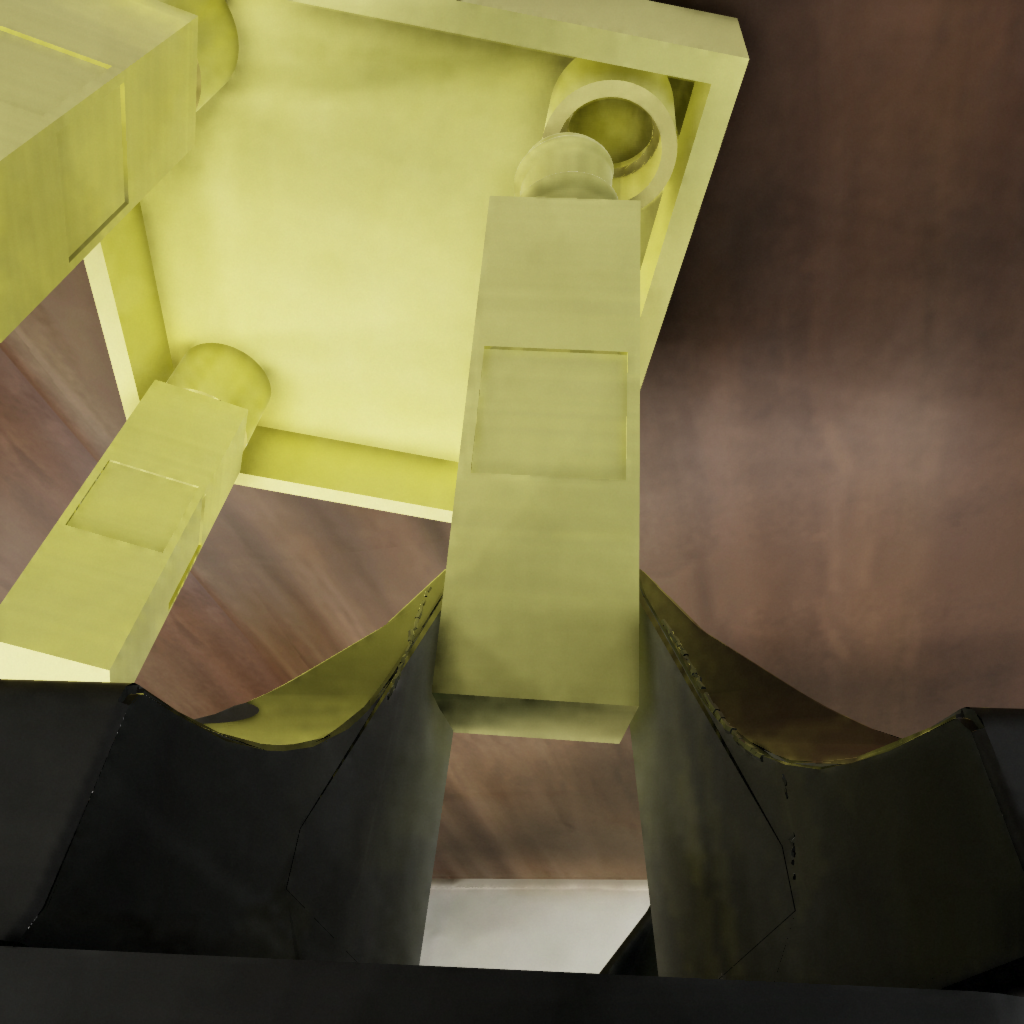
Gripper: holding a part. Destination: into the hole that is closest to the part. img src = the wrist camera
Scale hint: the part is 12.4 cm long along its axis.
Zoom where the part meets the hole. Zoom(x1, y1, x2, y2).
zoom(360, 0, 820, 460)
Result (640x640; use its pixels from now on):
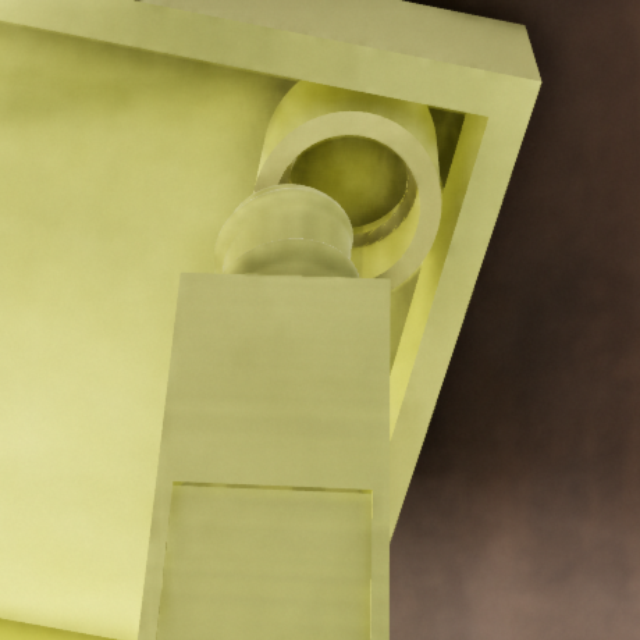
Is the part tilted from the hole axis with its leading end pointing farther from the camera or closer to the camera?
Closer
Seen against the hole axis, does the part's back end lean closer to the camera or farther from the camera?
Farther
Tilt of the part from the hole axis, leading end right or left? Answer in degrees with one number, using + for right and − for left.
-2
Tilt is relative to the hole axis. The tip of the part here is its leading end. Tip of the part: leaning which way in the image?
Left
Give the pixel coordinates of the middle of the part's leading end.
(289, 234)
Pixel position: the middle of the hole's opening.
(345, 213)
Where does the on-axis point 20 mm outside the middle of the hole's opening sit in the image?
(342, 264)
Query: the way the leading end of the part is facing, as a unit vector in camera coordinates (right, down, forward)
[0.07, -0.90, 0.44]
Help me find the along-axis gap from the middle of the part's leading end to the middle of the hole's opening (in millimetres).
10 mm
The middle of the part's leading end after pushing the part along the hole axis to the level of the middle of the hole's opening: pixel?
(293, 209)
